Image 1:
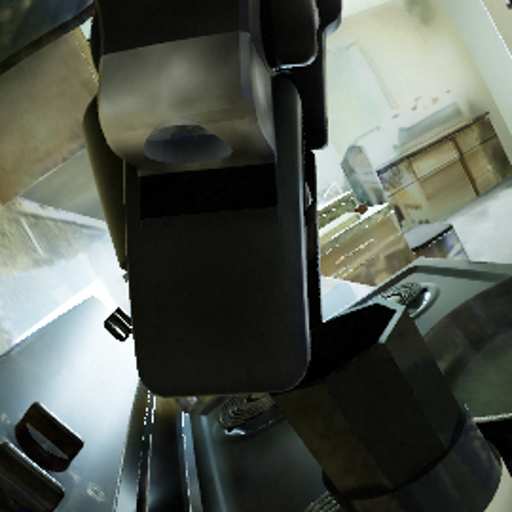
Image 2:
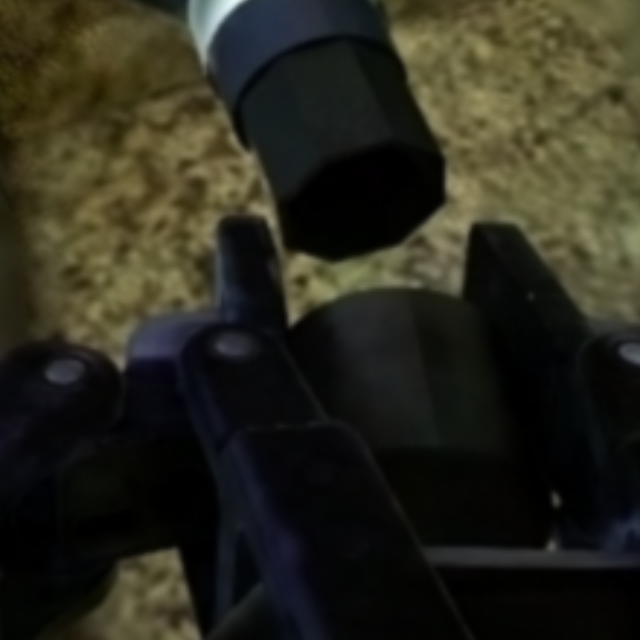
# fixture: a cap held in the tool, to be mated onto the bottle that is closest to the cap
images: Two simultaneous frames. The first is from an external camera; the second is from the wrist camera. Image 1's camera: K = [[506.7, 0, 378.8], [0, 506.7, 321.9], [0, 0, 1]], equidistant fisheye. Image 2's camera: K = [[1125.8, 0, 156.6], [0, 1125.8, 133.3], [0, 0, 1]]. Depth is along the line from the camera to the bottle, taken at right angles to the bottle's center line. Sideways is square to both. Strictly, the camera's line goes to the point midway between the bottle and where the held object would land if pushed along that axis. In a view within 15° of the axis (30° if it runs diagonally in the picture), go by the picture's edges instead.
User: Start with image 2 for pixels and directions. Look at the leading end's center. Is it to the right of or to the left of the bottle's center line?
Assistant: Left

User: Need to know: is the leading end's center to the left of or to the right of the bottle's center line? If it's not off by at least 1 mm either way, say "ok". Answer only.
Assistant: Left

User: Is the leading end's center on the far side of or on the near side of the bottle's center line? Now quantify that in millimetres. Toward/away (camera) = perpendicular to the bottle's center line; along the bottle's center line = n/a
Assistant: 5 mm to the far side

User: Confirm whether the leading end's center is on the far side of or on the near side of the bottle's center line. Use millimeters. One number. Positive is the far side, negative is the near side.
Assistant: 5

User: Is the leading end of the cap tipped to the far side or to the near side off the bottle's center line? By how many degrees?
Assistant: 14° to the far side

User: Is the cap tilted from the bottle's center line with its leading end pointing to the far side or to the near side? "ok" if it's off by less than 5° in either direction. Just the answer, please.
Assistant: Far side

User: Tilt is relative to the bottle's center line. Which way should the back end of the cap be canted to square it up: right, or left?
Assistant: It should be canted right.
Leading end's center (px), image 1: (216, 236)
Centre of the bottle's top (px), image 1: (330, 343)
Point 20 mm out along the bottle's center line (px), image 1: (265, 236)
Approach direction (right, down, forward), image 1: [0.47, 0.82, 0.33]
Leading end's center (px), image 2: (387, 373)
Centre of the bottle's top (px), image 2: (362, 204)
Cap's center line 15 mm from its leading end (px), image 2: (403, 464)
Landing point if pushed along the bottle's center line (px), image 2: (334, 238)
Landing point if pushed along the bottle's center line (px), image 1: (293, 357)

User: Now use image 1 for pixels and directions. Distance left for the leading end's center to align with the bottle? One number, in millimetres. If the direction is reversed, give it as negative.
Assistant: -6

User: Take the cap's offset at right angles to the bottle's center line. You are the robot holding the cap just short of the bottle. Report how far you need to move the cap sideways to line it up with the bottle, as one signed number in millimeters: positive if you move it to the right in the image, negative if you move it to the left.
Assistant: +6 mm

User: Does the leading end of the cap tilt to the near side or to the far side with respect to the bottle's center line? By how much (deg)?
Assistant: 11° to the near side

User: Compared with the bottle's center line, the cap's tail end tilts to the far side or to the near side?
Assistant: Far side

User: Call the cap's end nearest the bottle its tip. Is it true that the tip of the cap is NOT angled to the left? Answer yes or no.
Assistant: no

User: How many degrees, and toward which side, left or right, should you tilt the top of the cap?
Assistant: 12 degrees, left
